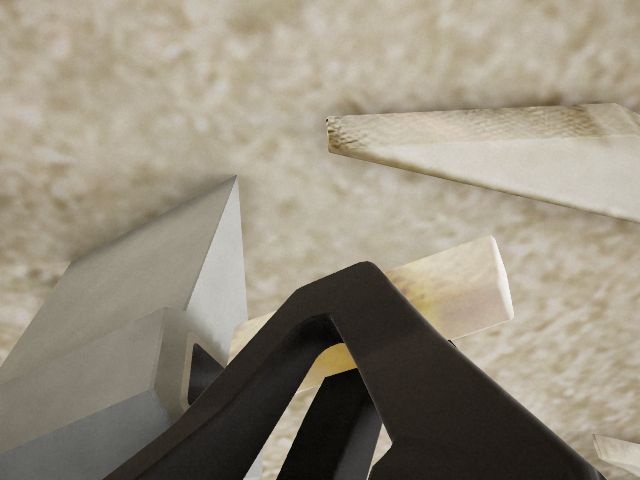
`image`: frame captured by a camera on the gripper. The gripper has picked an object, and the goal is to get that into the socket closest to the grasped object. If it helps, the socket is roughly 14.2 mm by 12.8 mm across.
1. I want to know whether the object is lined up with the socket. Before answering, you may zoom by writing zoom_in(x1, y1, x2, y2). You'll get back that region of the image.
zoom_in(140, 90, 530, 480)
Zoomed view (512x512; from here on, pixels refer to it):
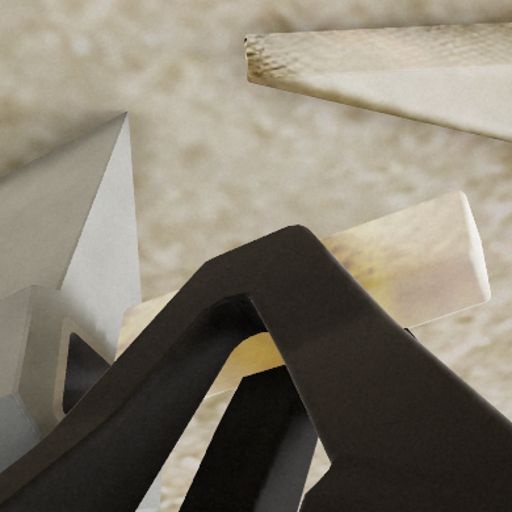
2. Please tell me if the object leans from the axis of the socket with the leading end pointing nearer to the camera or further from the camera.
Further
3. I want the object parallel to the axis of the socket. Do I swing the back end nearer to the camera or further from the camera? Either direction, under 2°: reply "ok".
Further
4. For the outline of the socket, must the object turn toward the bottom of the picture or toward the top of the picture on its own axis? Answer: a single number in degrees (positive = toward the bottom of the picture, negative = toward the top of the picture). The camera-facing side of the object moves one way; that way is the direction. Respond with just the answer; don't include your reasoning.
+2
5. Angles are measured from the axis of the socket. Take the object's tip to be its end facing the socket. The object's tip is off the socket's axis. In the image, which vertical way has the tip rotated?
Up
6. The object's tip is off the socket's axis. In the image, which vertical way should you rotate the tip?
Down
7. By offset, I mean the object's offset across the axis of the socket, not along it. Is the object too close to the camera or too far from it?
Too far
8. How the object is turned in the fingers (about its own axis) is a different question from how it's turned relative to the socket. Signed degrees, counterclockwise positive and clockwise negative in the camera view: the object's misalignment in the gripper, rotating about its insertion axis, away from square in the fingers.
9°
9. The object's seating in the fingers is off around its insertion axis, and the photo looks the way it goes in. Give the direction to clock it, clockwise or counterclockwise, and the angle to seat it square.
clockwise, 9°
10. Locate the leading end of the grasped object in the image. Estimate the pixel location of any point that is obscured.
(138, 362)
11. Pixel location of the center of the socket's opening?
(99, 397)
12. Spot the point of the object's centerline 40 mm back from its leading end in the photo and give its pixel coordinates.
(423, 263)
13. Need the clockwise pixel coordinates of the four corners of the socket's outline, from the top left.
(70, 328), (134, 386), (128, 467), (59, 410)
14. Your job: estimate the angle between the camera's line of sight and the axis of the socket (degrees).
59°
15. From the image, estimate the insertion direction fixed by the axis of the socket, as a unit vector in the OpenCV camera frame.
[-0.86, 0.40, 0.32]
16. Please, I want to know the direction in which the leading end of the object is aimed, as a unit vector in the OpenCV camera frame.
[-0.85, 0.35, 0.40]
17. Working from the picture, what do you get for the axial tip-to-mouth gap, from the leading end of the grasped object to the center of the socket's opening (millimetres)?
5.2 mm
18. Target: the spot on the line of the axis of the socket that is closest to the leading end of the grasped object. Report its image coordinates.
(132, 383)
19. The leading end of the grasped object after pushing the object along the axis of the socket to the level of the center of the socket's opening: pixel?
(105, 376)
